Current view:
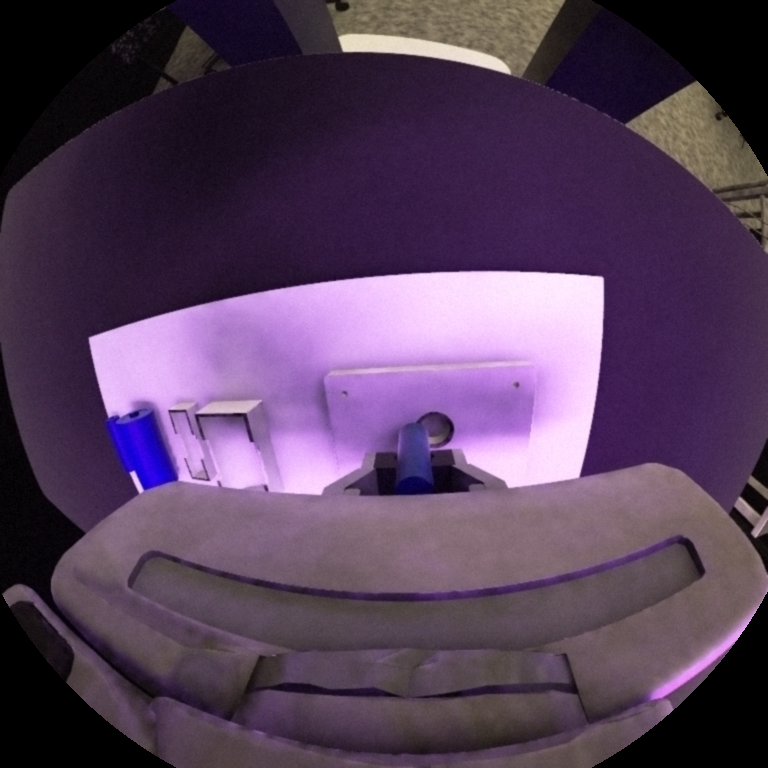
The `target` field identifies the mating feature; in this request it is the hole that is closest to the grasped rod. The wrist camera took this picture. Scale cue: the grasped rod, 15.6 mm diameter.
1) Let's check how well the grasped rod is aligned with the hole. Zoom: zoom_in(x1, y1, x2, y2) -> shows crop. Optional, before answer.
zoom_in(340, 400, 470, 530)
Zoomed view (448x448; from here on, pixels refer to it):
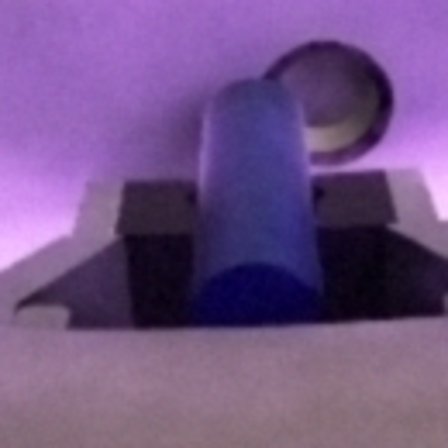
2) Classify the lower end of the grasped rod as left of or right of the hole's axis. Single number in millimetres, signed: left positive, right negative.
11
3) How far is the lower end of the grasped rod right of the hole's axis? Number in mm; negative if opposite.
-11
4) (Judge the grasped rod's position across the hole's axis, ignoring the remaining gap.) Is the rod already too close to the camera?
No
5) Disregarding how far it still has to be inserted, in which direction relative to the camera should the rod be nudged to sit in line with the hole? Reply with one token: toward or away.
toward
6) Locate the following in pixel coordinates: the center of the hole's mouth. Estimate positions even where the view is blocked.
[323, 105]
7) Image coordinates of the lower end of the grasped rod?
[254, 121]
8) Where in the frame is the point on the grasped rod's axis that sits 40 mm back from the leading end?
[257, 274]
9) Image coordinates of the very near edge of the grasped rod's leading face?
[249, 76]
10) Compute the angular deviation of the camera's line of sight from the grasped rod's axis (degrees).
28°
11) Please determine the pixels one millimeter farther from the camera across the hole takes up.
5.7
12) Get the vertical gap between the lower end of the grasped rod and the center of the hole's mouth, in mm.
0 mm
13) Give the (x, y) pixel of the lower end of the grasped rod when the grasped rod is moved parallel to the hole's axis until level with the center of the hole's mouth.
[253, 120]
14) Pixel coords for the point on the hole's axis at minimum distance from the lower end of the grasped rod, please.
[323, 107]
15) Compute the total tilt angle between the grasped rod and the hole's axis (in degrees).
0°
